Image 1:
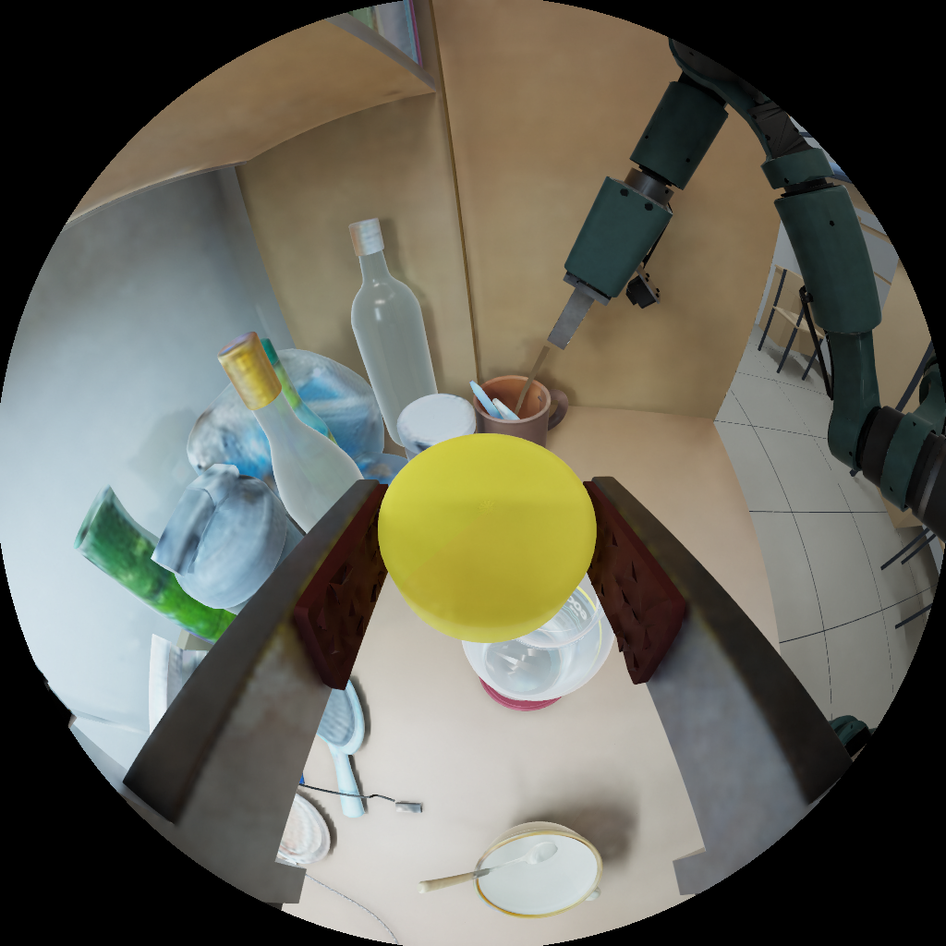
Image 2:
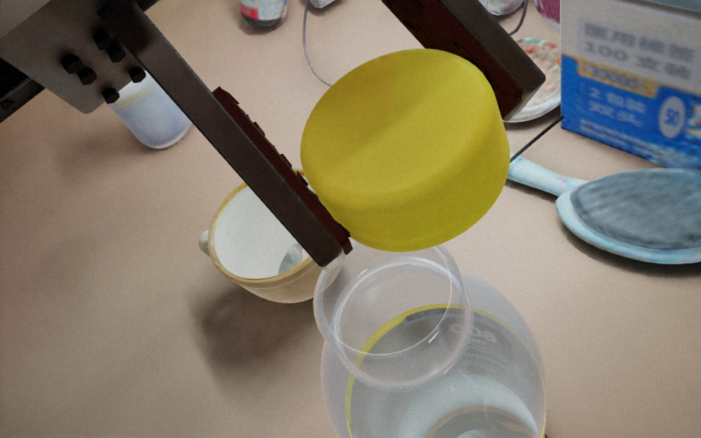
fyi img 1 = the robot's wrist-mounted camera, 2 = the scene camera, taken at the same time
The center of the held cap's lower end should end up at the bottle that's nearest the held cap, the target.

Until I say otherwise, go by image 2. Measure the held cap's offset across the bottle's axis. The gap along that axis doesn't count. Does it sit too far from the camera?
Yes.
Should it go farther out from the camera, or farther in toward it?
Farther in toward the camera, 9.1 mm.
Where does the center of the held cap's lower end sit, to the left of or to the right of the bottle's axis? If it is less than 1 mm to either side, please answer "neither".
Right
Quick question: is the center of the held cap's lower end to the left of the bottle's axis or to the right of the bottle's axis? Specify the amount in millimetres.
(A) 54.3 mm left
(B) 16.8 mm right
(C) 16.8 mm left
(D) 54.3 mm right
B
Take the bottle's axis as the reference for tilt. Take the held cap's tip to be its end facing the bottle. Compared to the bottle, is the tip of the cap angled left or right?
Right.
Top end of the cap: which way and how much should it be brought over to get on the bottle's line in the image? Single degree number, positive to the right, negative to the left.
5°
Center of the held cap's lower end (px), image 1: (486, 550)
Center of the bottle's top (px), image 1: (555, 576)
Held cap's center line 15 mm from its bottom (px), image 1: (487, 515)
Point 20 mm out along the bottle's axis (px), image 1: (565, 546)
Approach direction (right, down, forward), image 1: [0.09, 0.64, 0.77]
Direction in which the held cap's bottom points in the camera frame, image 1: [0.01, 0.62, 0.79]
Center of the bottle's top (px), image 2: (384, 291)
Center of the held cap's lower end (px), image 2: (414, 170)
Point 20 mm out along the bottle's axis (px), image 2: (362, 249)
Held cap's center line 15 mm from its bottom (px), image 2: (392, 125)
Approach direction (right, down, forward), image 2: [0.29, 0.55, 0.79]
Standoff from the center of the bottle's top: 26.9 mm
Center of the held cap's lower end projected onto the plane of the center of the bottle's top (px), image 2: (435, 235)
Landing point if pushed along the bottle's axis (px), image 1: (491, 591)
